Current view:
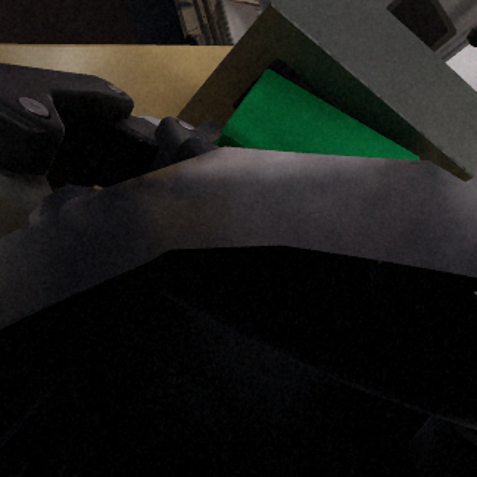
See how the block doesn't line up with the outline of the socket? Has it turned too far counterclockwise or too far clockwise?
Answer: counterclockwise
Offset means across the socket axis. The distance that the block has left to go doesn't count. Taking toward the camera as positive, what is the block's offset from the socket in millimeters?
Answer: 2.2 mm
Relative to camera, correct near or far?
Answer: Far
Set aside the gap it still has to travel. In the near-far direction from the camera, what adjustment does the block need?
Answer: Move it farther from the camera.
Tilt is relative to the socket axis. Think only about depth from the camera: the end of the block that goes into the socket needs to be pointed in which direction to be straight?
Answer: Toward the camera
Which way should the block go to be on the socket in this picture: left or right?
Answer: left
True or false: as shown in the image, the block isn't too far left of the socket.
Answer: True
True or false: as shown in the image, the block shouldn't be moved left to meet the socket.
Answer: False
